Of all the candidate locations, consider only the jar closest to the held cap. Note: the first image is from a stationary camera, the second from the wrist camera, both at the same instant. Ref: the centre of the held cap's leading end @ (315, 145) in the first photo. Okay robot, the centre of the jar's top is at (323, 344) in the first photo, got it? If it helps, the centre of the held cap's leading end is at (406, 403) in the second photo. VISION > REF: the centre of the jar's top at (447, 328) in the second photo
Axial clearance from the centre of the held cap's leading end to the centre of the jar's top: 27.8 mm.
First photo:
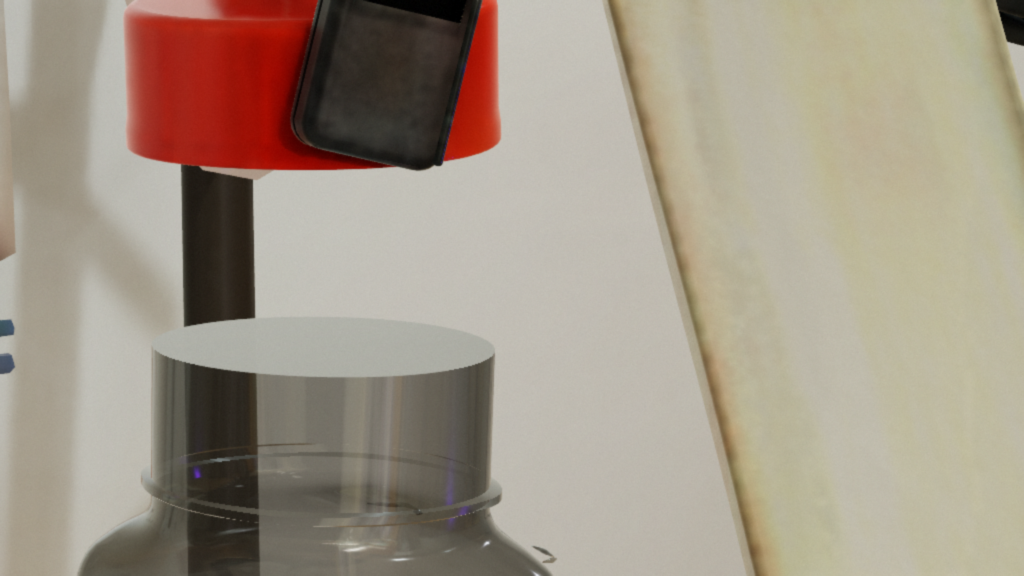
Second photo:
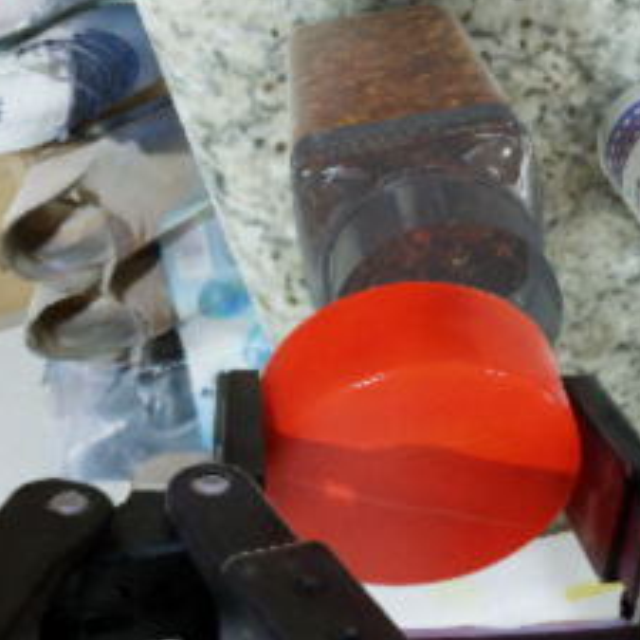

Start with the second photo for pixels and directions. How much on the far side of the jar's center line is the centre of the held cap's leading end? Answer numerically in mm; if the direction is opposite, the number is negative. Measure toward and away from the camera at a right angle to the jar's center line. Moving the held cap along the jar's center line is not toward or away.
-5.7

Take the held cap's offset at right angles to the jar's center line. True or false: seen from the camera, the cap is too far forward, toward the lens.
True

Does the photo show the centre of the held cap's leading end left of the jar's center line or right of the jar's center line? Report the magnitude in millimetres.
11.0 mm left

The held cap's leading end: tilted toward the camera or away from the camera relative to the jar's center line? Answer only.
Toward

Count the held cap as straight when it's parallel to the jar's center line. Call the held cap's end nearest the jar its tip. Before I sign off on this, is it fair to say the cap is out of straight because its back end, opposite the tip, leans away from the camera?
Yes

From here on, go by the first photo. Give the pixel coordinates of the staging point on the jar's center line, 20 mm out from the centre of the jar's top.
(325, 209)

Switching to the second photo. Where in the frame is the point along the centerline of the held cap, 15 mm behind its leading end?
(417, 463)

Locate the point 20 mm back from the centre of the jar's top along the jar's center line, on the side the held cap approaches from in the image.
(463, 387)

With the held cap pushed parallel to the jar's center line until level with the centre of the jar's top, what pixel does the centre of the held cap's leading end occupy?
(391, 318)

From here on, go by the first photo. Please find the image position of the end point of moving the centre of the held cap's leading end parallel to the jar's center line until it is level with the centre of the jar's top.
(312, 330)

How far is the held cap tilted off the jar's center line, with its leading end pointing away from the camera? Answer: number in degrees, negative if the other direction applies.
2

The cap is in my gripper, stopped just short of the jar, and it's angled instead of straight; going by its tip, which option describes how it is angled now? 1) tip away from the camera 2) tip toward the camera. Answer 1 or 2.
1
